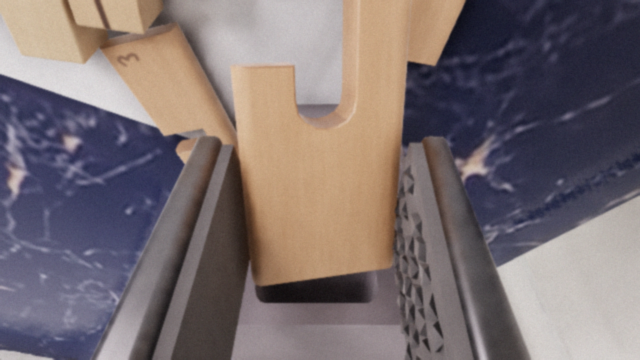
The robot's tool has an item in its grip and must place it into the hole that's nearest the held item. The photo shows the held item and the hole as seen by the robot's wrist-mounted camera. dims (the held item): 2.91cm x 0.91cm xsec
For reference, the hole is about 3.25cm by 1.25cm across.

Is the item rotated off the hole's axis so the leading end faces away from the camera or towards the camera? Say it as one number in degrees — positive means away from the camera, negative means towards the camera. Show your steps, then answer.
If it were straight, the item would be seen about 29° from end-on
It's seen about 55° from end-on
Its back end leans 55 - 29 = 26° away from the camera, so its leading end points towards the camera
Final answer: -26
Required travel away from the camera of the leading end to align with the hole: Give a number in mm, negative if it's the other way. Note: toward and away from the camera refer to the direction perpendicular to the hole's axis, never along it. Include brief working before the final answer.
Leading end at (323, 265), hole at (316, 280)
Gap along the axis ≈ 22.0 mm
Pushed straight in, it lands at (324, 308)
Its miss has a component of 28.5 px towards the camera
Scale that way ≈ 3.66 px/mm
Offset = 28.5 / 3.66 = 7.8 mm
Final answer: 7.8
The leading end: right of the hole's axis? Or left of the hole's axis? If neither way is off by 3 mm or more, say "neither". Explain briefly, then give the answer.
Leading end at (323, 265), hole at (316, 280)
Gap along the axis ≈ 22.0 mm
Pushed straight in, it lands at (324, 308)
Its miss has a component of 6.7 px right
Scale that way ≈ 3.83 px/mm
Offset = 6.7 / 3.83 = 1.7 mm
Final answer: neither
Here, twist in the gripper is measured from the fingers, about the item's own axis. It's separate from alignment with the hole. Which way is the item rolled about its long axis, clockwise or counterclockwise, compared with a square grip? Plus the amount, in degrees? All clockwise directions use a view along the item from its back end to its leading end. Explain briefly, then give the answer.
Across its leading end, its midline runs from (251, 274) to (389, 256)
Square in the fingers, that would run from (253, 264) to (393, 266)
So it's rolled about 14° counterclockwise
Final answer: counterclockwise, 14°
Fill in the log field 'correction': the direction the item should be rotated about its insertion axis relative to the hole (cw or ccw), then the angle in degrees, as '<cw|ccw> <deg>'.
cw 13
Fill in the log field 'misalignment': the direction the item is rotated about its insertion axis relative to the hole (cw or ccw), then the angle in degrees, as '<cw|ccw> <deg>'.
ccw 13
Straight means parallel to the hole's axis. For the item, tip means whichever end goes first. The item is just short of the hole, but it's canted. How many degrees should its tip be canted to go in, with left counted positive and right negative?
-2°
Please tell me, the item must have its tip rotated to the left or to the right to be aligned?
To the right.
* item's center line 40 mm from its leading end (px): (320, 62)
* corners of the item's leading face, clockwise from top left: (251, 261), (381, 245), (397, 268), (252, 289)
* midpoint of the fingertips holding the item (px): (321, 186)
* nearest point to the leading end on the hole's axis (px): (313, 234)
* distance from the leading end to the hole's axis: 8.0 mm
